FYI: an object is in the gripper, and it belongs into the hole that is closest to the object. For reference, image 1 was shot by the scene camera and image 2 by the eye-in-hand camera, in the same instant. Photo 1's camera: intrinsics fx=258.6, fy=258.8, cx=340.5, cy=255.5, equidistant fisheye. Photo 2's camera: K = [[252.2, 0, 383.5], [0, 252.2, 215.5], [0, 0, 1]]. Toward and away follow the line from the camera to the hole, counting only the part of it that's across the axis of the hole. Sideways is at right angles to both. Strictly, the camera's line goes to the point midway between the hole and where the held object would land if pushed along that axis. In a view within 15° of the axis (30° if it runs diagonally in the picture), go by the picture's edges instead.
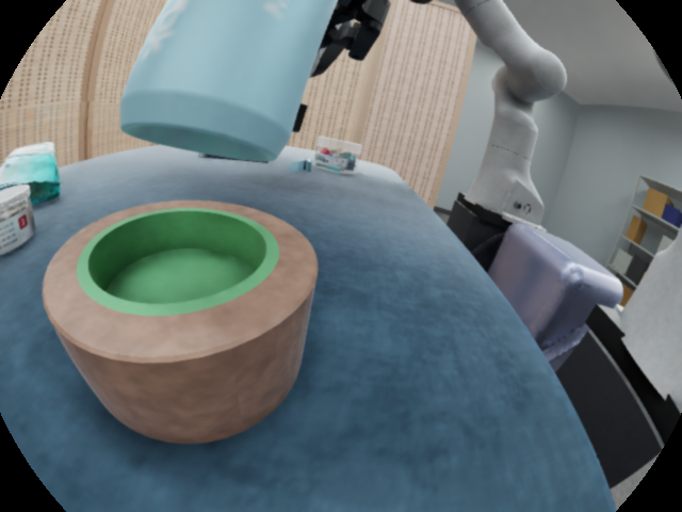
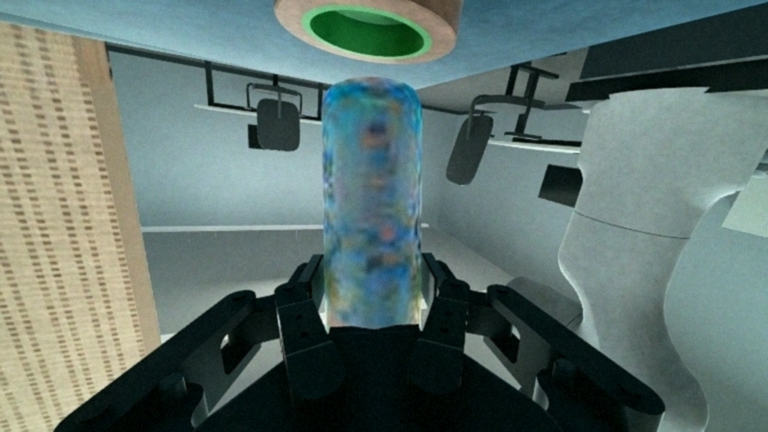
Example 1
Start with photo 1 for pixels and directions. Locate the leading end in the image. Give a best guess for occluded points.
(198, 144)
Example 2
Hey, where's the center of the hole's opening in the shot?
(176, 243)
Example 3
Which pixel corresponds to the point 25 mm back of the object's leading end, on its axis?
(221, 71)
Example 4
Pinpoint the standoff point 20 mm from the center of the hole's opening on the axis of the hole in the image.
(174, 181)
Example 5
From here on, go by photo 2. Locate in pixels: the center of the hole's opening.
(368, 38)
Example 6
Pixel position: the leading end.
(372, 98)
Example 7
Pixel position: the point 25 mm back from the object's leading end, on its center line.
(372, 143)
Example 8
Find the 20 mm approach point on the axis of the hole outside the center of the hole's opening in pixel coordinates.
(364, 78)
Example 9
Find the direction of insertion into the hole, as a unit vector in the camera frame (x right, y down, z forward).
[0.12, -0.95, -0.30]
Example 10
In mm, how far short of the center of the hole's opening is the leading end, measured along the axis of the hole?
30.6 mm
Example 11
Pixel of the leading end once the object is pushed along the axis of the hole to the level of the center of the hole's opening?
(378, 35)
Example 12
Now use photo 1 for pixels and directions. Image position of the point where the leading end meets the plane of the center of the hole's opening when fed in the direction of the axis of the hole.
(195, 236)
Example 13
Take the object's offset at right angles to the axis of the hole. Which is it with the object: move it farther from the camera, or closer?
Move it closer to the camera, 4.1 mm.
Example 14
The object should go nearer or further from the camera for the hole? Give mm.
Nearer, 4.1 mm.
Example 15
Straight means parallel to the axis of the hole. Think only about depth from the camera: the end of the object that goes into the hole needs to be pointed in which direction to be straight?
Away from the camera
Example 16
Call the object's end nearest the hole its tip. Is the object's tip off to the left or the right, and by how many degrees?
The left, 10.4°
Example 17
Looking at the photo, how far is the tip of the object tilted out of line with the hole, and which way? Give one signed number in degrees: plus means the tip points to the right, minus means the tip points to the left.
-10.4°
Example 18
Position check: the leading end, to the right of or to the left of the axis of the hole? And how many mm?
6.9 mm right
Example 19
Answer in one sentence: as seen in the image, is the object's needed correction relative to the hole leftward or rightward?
Its needed correction is leftward.
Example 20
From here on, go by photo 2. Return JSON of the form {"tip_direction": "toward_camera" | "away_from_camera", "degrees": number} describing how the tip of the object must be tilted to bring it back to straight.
{"tip_direction": "toward_camera", "degrees": 14.9}
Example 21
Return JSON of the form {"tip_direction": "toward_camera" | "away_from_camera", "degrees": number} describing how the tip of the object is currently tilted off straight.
{"tip_direction": "away_from_camera", "degrees": 14.9}
